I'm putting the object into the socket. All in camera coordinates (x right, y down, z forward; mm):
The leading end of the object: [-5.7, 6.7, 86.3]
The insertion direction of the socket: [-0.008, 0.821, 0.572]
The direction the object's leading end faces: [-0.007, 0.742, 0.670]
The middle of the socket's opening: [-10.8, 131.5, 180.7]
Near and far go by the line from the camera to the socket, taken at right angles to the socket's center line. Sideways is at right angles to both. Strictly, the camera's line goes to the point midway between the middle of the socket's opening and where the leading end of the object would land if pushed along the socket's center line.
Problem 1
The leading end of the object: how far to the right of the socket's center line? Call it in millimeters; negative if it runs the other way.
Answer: +3.2
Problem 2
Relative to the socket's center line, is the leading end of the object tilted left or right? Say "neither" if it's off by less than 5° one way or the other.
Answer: neither
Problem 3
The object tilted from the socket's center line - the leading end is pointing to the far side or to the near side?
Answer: far side
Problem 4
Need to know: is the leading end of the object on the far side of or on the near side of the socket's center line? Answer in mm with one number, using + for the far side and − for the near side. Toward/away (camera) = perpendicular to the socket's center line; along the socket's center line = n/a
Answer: -6.6
